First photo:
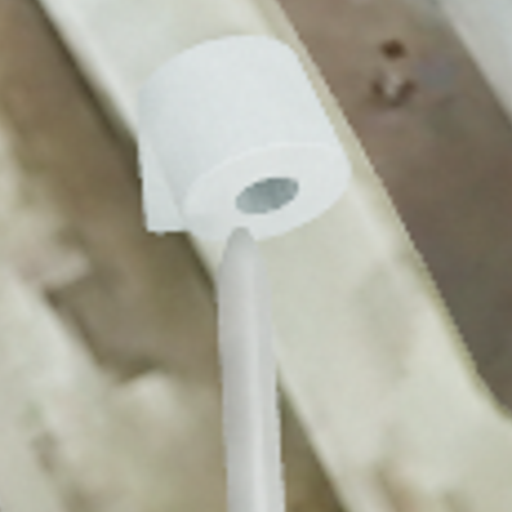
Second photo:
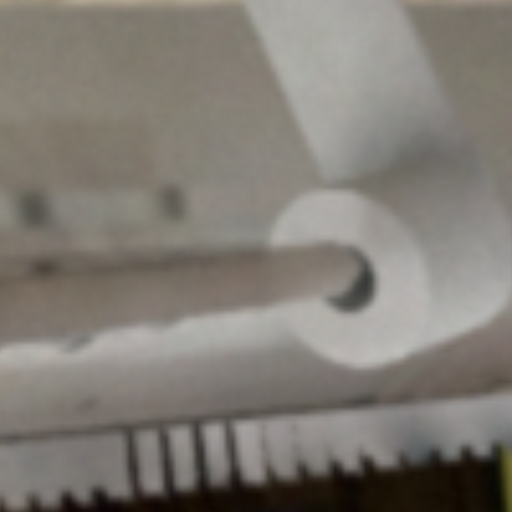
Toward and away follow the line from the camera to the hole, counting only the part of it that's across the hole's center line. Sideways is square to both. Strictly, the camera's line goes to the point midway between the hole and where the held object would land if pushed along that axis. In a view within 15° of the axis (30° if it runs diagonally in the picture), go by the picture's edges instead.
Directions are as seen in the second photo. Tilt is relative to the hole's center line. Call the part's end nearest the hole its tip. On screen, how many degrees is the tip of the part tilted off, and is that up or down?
5°, down

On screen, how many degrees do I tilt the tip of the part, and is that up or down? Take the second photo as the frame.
5°, up

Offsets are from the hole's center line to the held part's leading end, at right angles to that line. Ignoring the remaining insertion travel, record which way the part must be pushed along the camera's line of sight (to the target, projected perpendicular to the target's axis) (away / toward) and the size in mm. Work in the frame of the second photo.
Away, 3.9 mm

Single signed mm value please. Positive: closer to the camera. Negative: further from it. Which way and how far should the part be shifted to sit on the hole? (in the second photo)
-3.9

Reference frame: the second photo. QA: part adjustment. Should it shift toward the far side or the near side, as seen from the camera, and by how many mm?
Far side, 3.9 mm

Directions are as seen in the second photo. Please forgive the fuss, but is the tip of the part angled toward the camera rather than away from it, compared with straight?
No

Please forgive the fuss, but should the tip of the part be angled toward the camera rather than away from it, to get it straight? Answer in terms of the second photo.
Yes

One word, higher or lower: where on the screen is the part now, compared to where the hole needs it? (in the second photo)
higher

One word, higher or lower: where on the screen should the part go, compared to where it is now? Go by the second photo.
lower

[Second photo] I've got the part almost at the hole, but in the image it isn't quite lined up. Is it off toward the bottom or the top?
top
